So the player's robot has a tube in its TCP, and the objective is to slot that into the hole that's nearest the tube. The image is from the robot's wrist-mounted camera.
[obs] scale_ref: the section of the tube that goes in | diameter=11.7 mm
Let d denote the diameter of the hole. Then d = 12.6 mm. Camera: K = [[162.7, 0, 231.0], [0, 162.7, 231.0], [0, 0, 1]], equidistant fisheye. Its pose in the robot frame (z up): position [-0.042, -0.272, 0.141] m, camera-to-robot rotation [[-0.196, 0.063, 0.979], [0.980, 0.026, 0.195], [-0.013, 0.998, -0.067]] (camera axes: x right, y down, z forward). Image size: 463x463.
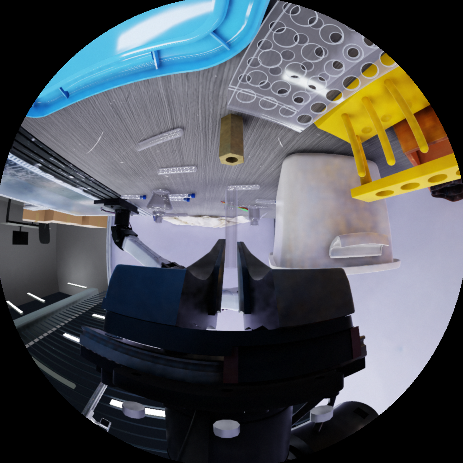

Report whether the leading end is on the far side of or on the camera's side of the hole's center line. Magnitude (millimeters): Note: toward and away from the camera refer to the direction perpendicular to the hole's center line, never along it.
0 mm

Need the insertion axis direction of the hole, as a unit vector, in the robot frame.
[0.00, 0.00, -1.00]

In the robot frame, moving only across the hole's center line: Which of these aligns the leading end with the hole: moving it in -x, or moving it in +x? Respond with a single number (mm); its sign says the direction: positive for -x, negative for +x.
0

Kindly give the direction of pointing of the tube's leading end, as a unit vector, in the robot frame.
[0.05, 0.01, -1.00]

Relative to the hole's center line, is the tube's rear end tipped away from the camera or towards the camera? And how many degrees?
2.6° towards

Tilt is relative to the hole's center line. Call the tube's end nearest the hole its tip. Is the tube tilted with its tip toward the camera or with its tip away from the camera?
It's tilted 2.6° with its tip away from the camera.
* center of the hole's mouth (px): [231, 159]
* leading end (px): [231, 185]
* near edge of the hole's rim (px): [231, 156]
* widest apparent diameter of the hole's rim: 12 px
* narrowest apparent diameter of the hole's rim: 6 px
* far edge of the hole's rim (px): [231, 162]
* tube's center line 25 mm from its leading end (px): [231, 210]
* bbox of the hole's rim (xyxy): [225, 156, 237, 162]
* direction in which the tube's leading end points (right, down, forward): [0.01, -0.99, 0.11]
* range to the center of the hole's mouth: 17.2 cm
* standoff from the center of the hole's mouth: 29 mm
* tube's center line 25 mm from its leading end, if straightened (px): [231, 210]
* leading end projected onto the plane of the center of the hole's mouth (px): [231, 160]
